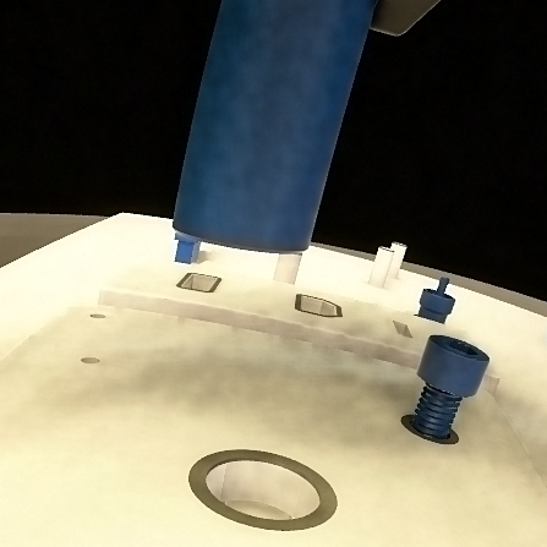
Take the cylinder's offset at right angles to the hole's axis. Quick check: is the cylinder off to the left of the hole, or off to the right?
It's off to the left.
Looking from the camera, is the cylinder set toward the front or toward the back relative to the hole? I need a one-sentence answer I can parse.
It is set toward the front.
